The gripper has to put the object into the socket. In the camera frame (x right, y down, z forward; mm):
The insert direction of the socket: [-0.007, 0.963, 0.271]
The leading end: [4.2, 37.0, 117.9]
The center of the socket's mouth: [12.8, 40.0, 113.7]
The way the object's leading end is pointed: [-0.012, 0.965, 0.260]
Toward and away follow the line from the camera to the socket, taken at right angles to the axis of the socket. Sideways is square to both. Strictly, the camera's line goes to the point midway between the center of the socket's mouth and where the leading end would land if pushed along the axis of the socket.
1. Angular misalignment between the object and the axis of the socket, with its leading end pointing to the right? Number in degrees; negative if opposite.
0

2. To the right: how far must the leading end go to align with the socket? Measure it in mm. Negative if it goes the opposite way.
9.1

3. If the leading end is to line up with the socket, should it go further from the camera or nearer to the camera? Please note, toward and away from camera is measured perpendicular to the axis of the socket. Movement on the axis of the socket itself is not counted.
nearer

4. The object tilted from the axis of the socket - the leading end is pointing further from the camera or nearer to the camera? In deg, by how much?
1° nearer
